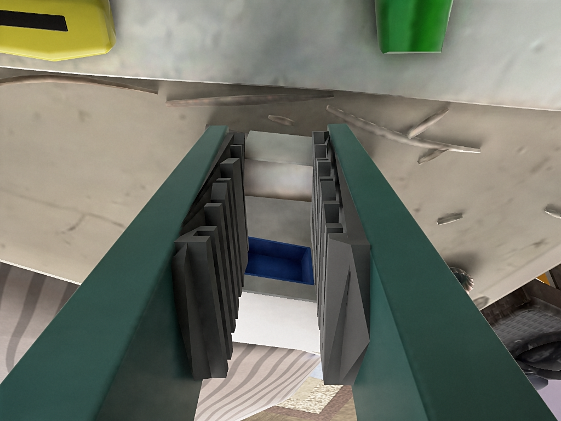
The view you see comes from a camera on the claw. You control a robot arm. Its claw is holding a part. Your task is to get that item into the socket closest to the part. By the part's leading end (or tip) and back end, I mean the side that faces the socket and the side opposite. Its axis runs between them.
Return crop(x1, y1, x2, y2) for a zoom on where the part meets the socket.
crop(180, 100, 380, 300)
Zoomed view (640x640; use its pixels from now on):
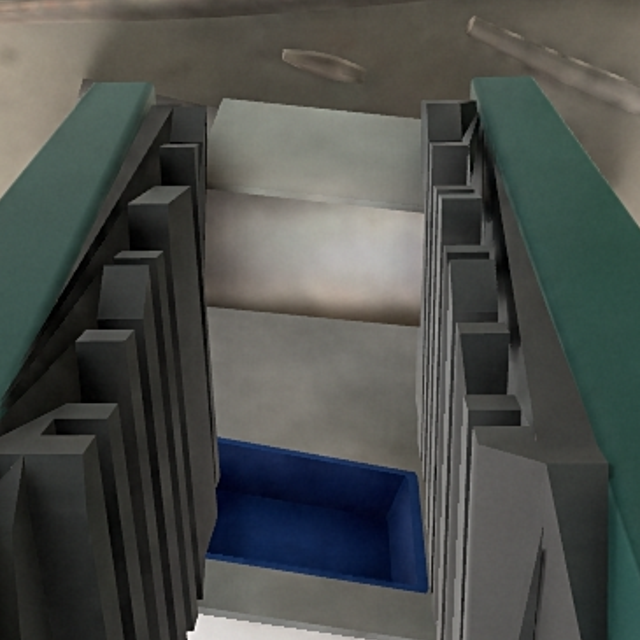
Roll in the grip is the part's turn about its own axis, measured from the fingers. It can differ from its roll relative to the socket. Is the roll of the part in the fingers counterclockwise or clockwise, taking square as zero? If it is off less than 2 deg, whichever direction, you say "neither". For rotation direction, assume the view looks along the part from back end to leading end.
Clockwise
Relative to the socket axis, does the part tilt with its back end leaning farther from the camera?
No
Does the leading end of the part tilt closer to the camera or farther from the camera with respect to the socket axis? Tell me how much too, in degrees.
Farther, 5.1 deg
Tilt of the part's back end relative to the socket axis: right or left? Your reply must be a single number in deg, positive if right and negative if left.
-14.0
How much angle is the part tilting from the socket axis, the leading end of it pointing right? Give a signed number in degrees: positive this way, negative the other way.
+14.0
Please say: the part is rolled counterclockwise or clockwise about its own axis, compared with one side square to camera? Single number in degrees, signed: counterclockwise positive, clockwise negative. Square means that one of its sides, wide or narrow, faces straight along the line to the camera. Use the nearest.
-7.5
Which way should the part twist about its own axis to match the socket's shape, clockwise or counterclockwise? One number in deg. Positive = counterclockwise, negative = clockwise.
+8.4
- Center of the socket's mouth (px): [303, 510]
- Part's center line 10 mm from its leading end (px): [325, 152]
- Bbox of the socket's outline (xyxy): [184, 438, 417, 586]
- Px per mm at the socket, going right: 11.5
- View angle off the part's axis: 51.1 deg
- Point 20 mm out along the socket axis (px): [369, 341]
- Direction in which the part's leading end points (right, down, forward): [-0.01, 0.73, 0.68]
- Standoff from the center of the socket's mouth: 0.026 m
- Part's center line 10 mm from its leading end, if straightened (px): [363, 154]
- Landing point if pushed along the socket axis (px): [245, 499]
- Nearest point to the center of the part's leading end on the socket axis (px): [391, 284]
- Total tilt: 14.8 deg
